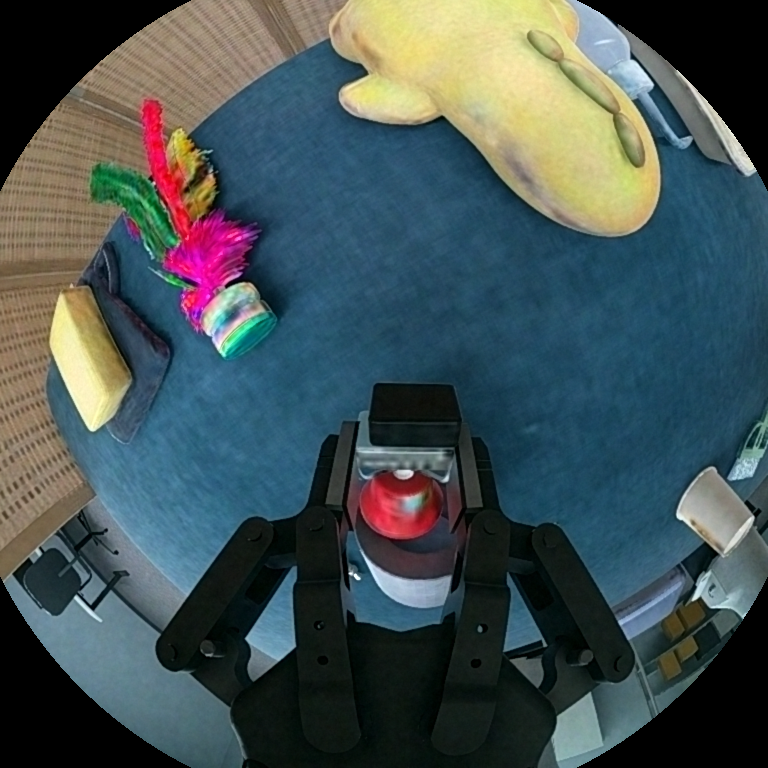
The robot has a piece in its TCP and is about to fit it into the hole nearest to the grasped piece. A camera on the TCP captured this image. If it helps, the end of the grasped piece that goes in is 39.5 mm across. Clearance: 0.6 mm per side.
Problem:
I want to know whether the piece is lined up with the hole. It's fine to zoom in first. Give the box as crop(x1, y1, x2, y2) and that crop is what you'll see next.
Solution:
crop(310, 370, 550, 610)
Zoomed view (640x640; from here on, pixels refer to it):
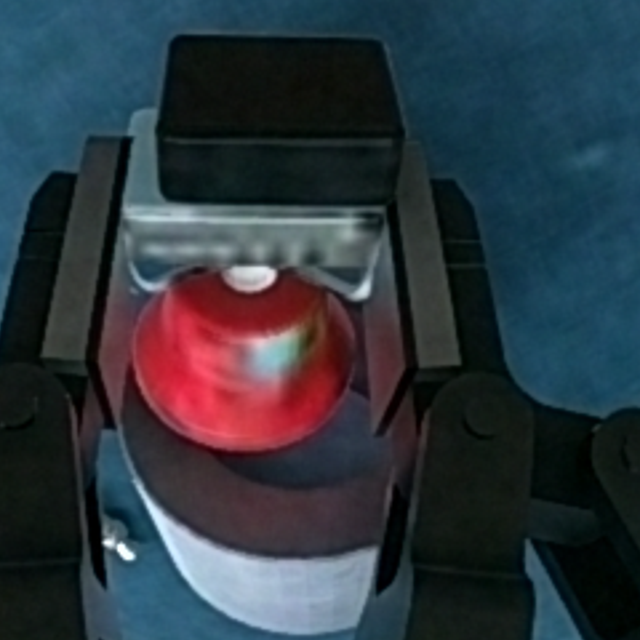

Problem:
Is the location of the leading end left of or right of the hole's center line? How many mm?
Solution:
9.8 mm left

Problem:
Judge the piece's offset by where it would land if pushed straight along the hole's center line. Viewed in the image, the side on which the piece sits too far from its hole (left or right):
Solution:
Left

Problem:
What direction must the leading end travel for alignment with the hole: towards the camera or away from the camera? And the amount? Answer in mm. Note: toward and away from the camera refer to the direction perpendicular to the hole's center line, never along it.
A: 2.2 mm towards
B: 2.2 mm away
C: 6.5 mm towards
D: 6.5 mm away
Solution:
C

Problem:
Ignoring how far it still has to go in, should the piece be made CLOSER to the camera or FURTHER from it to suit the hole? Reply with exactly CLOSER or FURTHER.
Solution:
CLOSER
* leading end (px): (243, 360)
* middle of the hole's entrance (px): (302, 389)
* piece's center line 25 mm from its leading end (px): (248, 276)
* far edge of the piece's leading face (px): (236, 279)
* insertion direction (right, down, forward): [0.13, 0.83, 0.54]
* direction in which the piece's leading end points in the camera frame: [0.01, 0.83, 0.55]
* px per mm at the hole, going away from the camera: 4.6
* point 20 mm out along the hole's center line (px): (297, 326)
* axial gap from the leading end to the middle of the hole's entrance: 2.2 mm
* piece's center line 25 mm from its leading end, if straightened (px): (229, 275)
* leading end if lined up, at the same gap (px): (301, 382)
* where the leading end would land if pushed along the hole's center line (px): (245, 366)
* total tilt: 7 degrees
